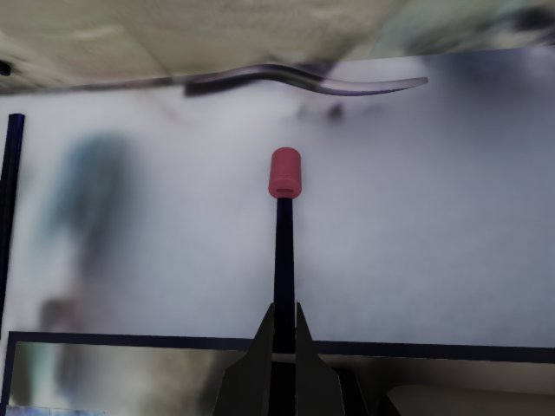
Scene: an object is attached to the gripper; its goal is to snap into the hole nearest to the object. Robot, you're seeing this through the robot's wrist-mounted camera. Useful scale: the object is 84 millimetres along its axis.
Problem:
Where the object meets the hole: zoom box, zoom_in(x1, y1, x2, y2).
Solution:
zoom_in(240, 170, 340, 270)
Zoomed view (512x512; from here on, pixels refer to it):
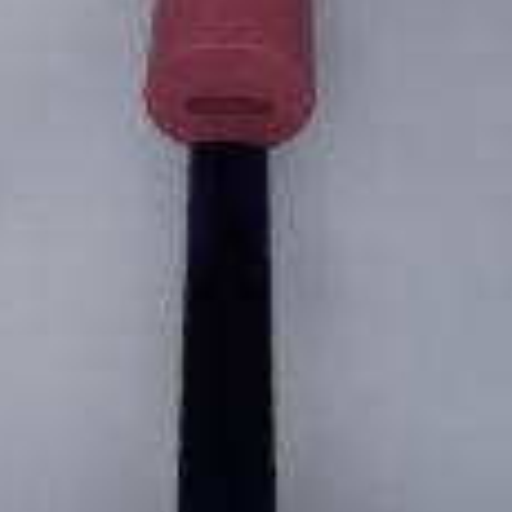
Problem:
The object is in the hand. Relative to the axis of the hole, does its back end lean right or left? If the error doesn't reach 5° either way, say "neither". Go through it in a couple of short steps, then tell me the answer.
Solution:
Leading end at [229, 145]
30 mm back along its center line: [229, 350]
If it were straight, that would be at [220, 350]
The difference has a component of 8.7 px right
At about 8.75 px/mm, that's 8.7 / 8.75 = 1.0 mm
Its back end leans asin(1.0 / 30) = 2° that way, so its leading end points left
Answer: neither
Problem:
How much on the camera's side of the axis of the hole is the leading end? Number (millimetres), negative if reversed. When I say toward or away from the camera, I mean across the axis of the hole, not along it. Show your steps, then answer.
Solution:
Leading end at [229, 145], hole at [229, 105]
Gap along the axis ≈ 4.6 mm
Pushed straight in, it lands at [230, 118]
Its miss has a component of 13.3 px away from the camera
Scale that way ≈ 4.78 px/mm
Offset = 13.3 / 4.78 = 2.8 mm
Answer: -2.8
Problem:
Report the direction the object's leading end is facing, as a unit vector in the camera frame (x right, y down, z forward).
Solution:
[0.02, -0.81, 0.58]
